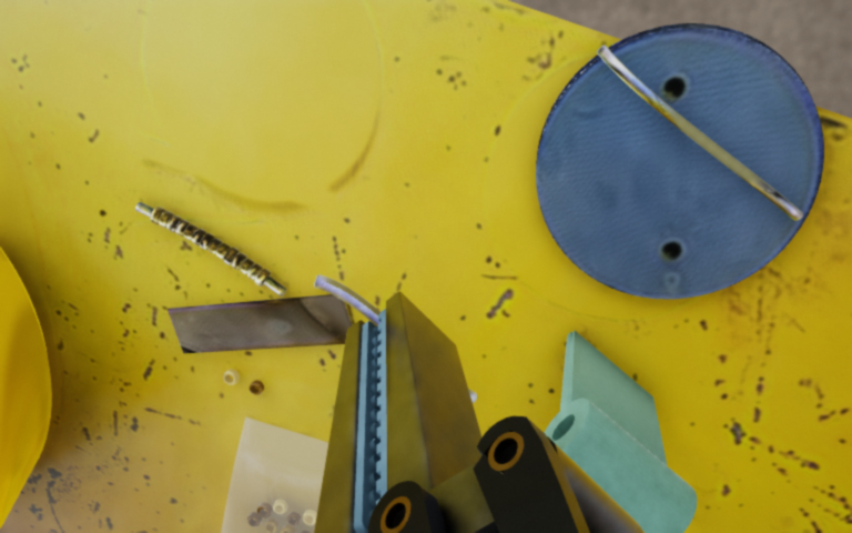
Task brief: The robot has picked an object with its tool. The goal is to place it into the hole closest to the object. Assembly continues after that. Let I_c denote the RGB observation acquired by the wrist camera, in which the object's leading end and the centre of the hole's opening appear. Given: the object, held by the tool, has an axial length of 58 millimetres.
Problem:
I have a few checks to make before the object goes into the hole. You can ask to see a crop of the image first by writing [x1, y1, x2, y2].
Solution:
[420, 360, 590, 530]
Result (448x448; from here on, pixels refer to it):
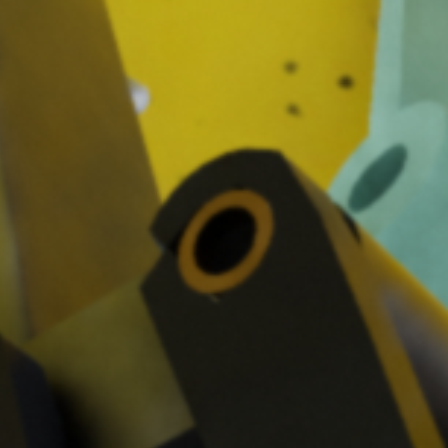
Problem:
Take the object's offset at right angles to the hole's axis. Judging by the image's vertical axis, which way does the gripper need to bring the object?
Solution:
Up
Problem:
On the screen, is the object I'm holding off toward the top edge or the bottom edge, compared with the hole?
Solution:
bottom
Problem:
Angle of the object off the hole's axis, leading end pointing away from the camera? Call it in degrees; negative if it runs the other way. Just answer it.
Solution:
23
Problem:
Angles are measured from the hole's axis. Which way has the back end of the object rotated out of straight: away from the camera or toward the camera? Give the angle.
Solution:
Toward the camera, 23°
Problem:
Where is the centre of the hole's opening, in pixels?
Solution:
[377, 178]
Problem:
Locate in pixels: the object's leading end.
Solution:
[141, 104]
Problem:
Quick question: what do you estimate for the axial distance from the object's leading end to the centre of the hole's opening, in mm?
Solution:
25.0
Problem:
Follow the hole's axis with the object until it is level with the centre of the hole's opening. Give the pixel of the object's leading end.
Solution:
[320, 252]
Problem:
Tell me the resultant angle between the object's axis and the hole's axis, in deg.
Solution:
23
